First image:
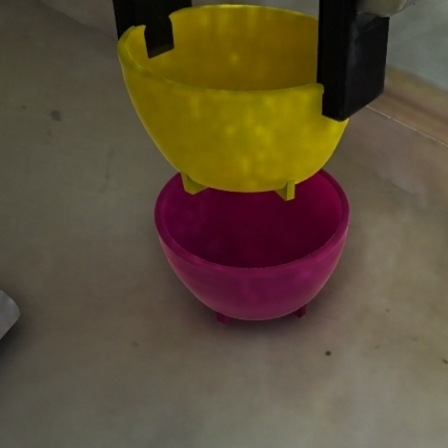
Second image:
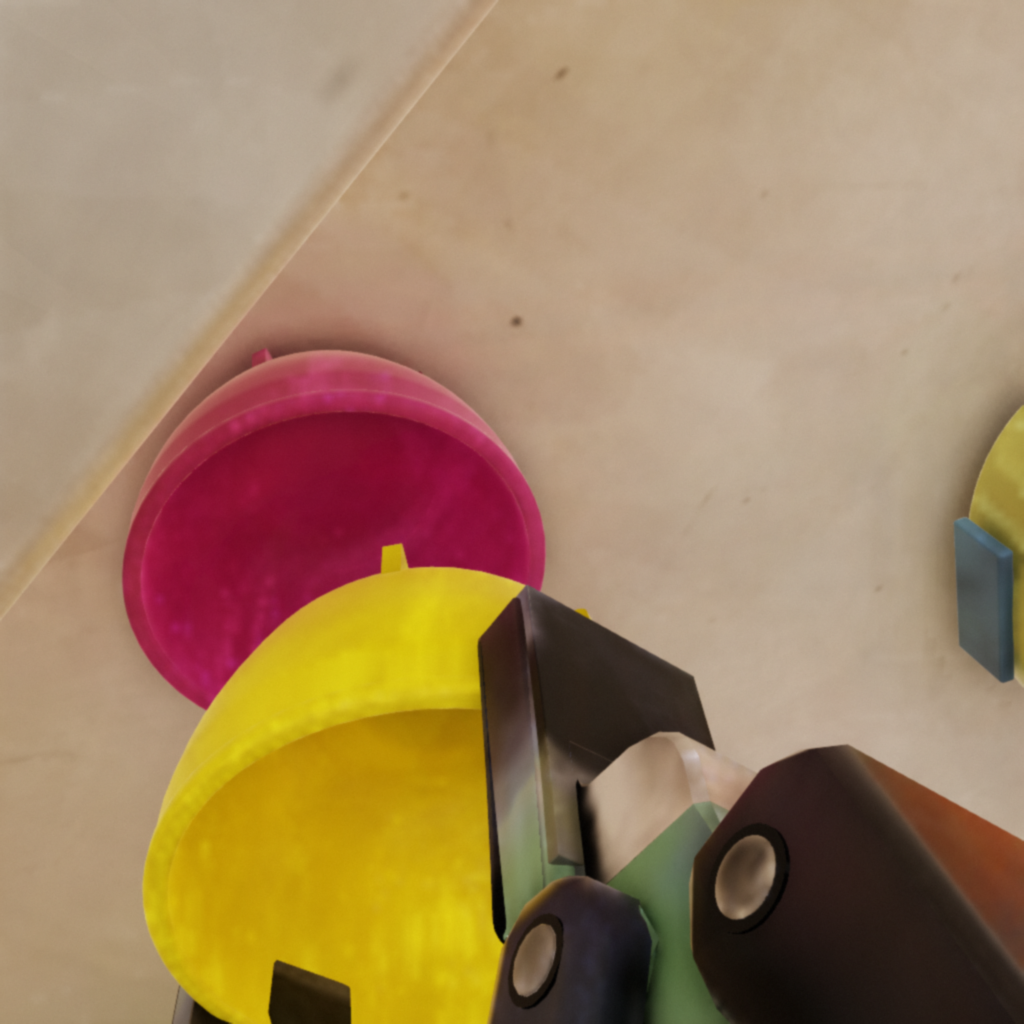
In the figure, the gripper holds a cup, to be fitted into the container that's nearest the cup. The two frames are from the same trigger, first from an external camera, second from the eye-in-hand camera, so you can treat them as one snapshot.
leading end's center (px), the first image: [250, 163]
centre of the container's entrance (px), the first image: [254, 205]
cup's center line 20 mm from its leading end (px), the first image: [246, 97]
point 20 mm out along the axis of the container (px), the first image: [251, 153]
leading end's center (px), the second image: [429, 683]
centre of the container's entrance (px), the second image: [342, 583]
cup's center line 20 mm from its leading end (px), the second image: [434, 802]
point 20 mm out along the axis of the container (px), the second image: [358, 676]
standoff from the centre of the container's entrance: 23 mm
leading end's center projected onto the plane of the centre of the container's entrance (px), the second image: [403, 576]
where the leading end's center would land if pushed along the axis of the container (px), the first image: [254, 224]
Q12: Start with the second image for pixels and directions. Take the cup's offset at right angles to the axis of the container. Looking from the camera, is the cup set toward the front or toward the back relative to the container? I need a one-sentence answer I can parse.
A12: It is set toward the back.
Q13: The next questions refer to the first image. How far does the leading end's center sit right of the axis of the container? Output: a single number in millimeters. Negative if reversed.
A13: 0
